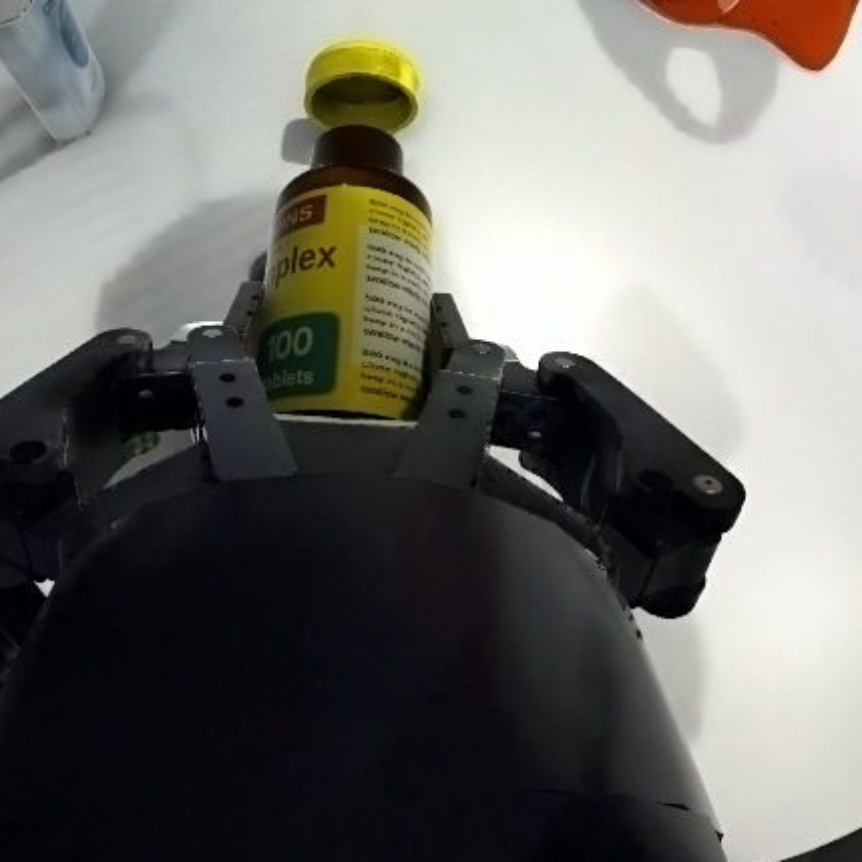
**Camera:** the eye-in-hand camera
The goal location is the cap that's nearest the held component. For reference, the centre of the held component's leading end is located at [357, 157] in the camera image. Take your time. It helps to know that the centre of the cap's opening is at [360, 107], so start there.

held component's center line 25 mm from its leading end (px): [353, 216]
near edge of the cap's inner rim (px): [362, 76]
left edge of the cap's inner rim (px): [309, 104]
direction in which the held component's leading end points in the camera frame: [0.06, -0.89, 0.46]
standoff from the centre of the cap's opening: 19.0 mm
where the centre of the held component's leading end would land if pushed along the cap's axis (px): [360, 111]
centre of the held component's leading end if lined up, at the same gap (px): [357, 153]
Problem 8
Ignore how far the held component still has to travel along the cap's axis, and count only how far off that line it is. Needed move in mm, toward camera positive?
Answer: 2.5 mm
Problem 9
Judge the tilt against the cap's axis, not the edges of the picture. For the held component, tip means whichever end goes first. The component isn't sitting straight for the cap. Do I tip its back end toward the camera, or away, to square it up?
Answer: Away
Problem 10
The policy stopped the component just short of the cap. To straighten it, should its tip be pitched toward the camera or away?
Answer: Its tip should be pitched toward the camera.
